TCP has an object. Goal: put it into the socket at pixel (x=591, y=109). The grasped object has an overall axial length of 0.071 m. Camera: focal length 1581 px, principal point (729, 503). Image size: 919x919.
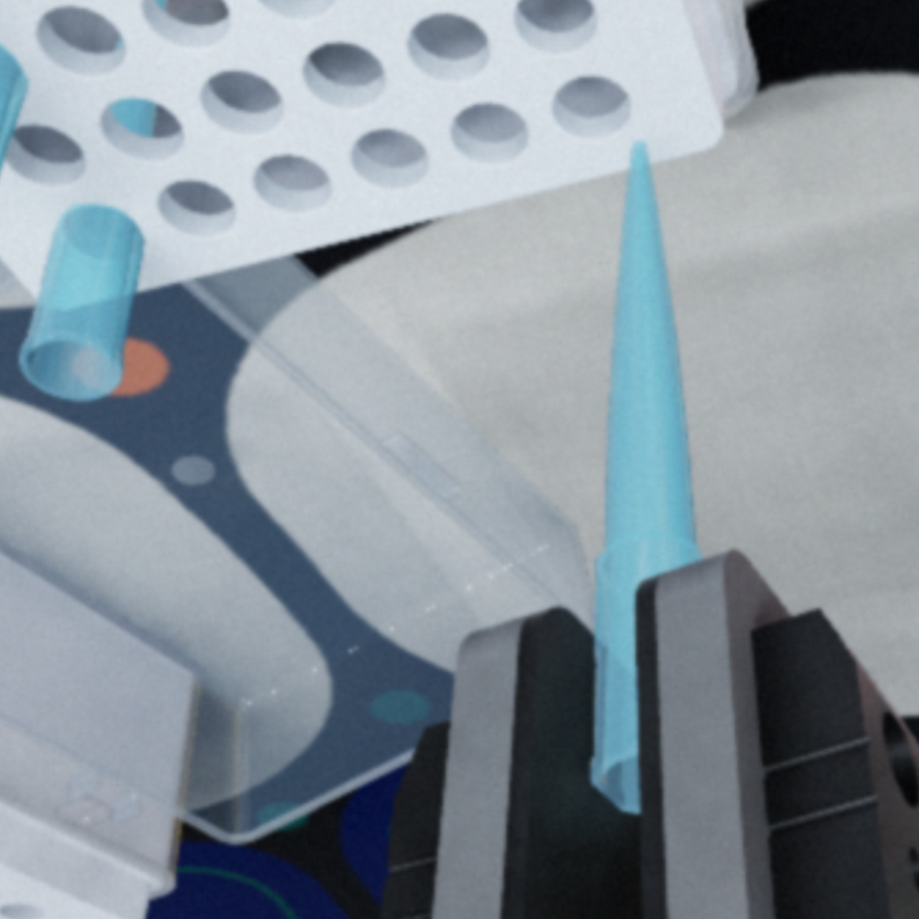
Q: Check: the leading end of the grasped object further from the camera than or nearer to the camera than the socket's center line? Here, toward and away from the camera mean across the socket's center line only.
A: Further
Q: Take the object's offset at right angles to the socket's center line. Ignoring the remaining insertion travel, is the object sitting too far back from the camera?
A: Yes.
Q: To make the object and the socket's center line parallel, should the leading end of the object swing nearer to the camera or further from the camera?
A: Nearer
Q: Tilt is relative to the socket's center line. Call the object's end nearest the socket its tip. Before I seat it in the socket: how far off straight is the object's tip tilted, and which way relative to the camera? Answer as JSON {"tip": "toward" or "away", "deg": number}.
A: {"tip": "away", "deg": 2}
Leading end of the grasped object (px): (639, 146)
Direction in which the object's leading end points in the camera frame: [-0.05, -0.77, 0.64]
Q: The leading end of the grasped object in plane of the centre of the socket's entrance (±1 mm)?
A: No
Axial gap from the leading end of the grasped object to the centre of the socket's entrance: 3 mm
